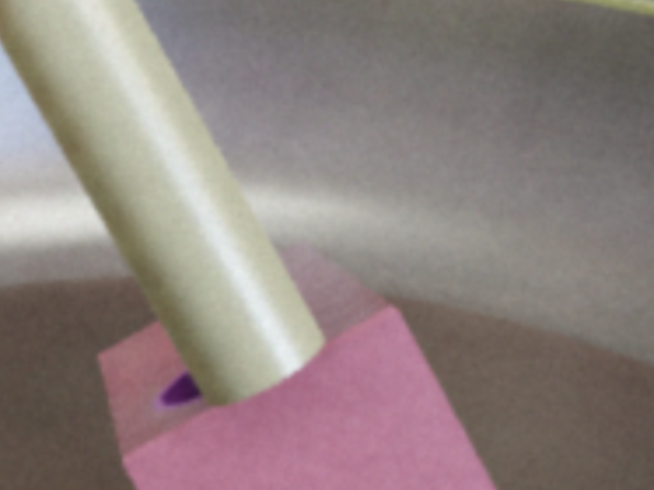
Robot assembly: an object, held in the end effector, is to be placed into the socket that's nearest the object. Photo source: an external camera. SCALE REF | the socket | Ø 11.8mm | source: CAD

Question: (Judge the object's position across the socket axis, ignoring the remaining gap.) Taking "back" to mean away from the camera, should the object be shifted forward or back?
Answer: back
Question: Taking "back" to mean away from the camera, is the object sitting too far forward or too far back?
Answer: too far forward
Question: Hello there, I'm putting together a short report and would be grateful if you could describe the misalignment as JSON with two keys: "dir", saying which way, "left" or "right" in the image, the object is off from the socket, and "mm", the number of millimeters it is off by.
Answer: {"dir": "right", "mm": 3}
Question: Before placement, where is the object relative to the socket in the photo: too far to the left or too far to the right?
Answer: It's too far to the right.
